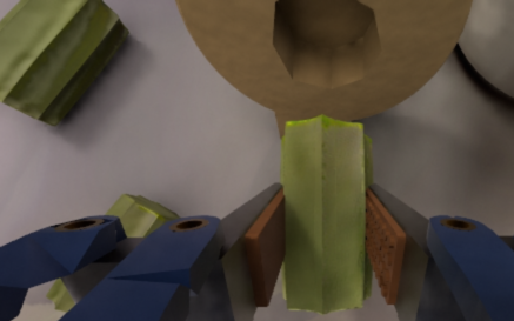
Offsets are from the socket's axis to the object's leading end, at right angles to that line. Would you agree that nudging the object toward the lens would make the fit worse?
No

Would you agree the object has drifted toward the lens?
No

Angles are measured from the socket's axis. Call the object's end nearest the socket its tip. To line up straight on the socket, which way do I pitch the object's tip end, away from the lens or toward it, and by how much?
Away from the lens, 6.2°
